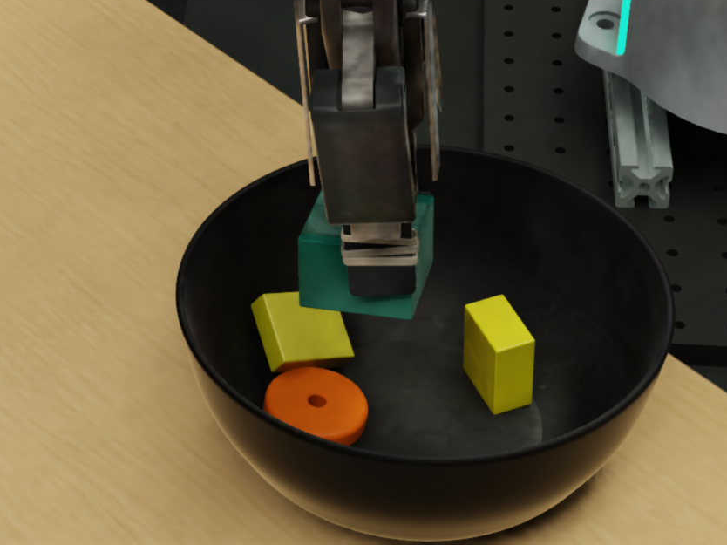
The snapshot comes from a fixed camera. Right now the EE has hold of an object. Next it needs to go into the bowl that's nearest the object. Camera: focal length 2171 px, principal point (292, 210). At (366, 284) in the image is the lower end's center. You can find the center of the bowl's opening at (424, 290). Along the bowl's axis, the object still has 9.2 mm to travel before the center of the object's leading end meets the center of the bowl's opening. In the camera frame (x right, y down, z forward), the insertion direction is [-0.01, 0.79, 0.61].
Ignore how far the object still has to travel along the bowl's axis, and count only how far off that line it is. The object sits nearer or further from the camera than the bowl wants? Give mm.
Nearer, 9.5 mm.

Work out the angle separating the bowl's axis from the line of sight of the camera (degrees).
50.3

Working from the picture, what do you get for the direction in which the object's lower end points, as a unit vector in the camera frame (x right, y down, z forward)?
[0.02, 0.86, 0.52]

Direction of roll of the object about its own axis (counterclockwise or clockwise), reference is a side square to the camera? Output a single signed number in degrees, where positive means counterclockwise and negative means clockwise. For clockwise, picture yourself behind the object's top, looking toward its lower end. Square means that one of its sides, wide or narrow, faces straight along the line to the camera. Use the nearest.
-12.8

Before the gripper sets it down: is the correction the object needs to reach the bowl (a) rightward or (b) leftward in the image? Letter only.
a

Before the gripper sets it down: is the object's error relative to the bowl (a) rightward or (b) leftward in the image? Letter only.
b

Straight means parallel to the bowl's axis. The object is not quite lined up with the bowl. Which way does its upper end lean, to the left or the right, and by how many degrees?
To the left, 2.2°

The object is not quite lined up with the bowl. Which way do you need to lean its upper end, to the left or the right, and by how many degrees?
To the right, 2.2°

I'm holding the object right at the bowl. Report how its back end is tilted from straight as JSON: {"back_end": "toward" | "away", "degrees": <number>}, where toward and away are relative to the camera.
{"back_end": "away", "degrees": 6.5}

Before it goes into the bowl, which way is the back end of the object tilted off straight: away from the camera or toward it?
The back end is tilted 6.5° away from the camera.

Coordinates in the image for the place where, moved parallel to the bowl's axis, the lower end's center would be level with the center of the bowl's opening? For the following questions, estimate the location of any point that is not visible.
(366, 304)

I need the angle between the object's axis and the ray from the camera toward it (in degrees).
56.9

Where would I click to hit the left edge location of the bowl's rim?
(185, 277)

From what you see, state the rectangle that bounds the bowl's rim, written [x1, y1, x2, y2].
[185, 149, 666, 457]
